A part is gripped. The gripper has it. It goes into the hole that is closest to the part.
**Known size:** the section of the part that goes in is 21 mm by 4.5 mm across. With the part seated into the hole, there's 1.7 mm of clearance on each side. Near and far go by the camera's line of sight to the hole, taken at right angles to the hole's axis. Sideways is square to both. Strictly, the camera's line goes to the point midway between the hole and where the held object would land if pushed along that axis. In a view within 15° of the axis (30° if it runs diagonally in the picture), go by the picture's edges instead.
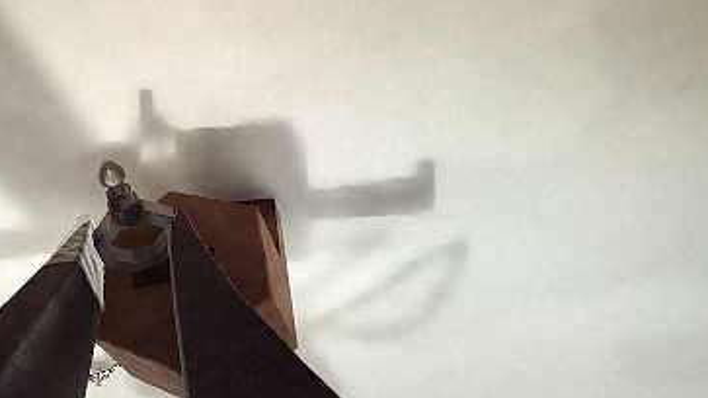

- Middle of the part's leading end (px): x=147, y=261
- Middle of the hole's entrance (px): x=172, y=268
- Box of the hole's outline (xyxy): [131, 246, 216, 290]
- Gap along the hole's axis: 7.3 mm
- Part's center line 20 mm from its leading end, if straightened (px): x=114, y=217
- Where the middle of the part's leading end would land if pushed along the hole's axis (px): x=158, y=275

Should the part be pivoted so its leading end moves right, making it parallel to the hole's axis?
Yes

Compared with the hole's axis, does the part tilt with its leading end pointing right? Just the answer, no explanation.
No

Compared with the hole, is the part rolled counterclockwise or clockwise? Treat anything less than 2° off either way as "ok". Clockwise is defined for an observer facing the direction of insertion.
Counterclockwise

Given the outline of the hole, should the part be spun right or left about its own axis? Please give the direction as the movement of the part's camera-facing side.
Left

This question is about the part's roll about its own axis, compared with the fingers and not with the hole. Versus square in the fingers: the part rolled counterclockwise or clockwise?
Counterclockwise
